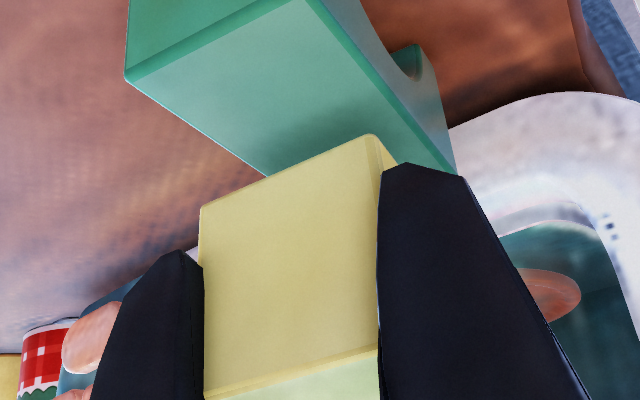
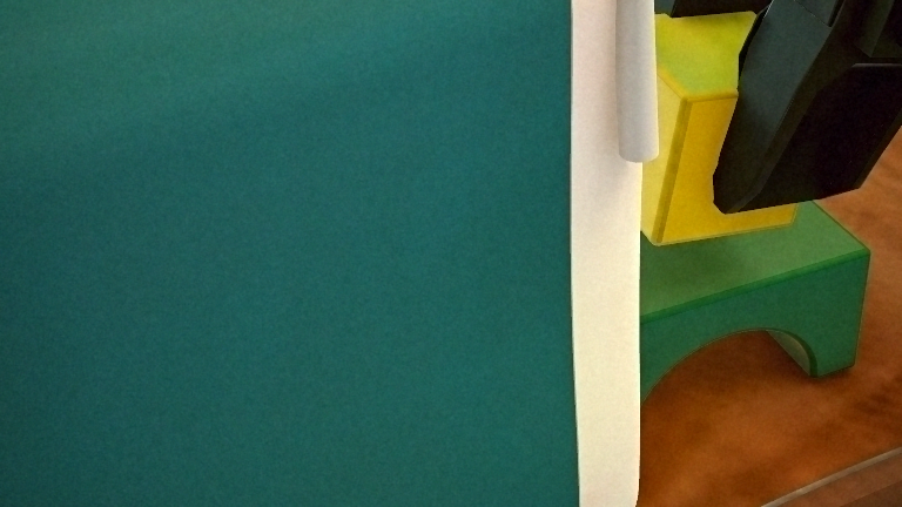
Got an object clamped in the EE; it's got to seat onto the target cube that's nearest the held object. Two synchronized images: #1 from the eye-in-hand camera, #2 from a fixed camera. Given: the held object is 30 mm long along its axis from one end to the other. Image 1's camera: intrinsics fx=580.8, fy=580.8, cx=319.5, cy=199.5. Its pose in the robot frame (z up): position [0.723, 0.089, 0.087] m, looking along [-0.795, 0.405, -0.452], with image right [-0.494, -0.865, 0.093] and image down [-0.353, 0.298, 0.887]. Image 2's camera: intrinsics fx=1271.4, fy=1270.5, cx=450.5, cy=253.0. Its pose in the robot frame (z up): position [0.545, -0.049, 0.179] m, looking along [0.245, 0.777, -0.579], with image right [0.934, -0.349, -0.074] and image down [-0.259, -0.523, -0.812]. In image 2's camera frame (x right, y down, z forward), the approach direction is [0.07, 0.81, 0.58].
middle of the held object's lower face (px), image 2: (685, 192)
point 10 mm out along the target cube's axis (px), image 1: (327, 193)
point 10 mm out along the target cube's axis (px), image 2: (695, 207)
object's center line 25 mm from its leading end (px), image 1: (344, 367)
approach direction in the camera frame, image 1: [-0.09, -0.89, 0.45]
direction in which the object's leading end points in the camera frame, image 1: [-0.08, -0.81, 0.59]
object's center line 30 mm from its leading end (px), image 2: (719, 48)
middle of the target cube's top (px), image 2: (693, 250)
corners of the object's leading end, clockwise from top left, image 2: (582, 159), (714, 143), (795, 227), (653, 249)
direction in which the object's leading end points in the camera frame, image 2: [-0.08, 0.80, 0.59]

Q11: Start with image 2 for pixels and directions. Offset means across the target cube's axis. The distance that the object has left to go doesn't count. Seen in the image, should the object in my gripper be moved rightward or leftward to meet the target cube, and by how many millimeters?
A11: Rightward, 2 mm

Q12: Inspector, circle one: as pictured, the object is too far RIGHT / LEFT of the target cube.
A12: Left
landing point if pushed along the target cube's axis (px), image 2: (683, 249)

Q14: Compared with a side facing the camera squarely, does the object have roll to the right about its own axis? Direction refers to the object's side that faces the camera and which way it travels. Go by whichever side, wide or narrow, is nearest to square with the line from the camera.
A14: yes

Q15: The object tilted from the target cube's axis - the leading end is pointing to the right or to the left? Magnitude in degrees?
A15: left, 9°

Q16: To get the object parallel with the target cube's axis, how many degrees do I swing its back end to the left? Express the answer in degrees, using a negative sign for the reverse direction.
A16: 9
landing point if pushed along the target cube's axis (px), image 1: (320, 146)
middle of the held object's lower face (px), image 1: (328, 215)

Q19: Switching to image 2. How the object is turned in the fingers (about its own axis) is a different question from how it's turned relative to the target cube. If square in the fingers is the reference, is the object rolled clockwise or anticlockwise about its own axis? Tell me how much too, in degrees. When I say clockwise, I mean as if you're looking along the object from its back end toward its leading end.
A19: 0°
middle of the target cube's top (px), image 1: (321, 140)
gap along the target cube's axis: 13 mm

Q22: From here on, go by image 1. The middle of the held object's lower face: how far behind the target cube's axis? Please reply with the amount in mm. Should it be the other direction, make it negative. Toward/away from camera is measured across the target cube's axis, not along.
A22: 2

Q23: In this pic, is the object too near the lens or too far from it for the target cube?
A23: Too far
